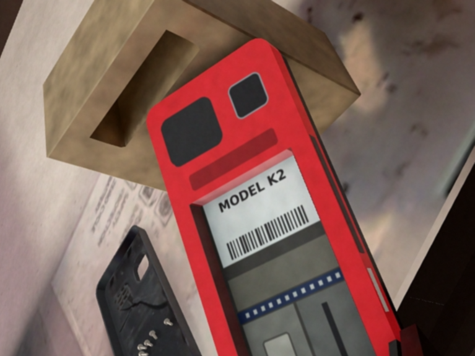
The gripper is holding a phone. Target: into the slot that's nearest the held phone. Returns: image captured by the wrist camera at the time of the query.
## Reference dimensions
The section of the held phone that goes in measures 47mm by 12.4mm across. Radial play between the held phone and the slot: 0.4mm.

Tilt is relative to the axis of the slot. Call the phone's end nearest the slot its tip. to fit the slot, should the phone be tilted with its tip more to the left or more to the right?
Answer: right
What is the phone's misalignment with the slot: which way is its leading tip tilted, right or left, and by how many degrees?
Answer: Left, 3 degrees
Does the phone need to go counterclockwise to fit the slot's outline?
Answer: Yes
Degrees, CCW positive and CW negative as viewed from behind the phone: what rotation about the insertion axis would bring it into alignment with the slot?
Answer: 14°
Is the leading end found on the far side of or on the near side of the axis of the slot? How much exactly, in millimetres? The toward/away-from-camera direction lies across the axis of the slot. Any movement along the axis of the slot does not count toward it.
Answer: 3 mm to the near side
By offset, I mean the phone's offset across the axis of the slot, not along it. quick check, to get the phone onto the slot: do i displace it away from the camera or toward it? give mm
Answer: away from the camera, 3 mm
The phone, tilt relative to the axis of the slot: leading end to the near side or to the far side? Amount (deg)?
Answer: 18° to the near side
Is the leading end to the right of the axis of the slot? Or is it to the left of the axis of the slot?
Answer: Right
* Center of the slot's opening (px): [143, 94]
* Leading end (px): [211, 80]
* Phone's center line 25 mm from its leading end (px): [236, 149]
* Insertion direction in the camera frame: [-0.25, -0.74, 0.63]
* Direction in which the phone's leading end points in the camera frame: [-0.32, -0.88, 0.36]
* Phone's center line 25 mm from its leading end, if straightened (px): [230, 136]
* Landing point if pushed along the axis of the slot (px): [207, 69]
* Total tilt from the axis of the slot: 18°
